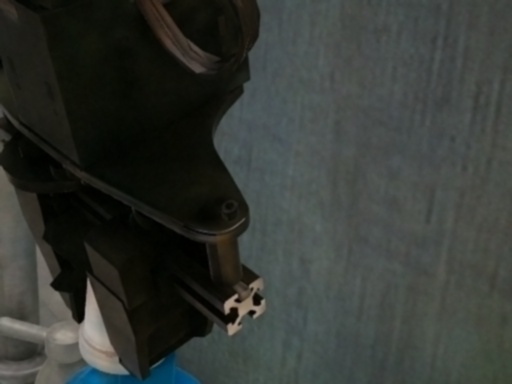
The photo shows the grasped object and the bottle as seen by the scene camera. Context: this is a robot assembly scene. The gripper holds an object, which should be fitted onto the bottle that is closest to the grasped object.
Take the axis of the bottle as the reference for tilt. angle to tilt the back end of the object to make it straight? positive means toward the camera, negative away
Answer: -3°

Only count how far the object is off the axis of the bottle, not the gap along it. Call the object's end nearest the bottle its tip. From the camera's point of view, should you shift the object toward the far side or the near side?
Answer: The near side

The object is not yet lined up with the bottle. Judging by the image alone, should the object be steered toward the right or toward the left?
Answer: Toward the right

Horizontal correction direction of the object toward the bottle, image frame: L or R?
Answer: R

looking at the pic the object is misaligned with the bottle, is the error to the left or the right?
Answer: to the left
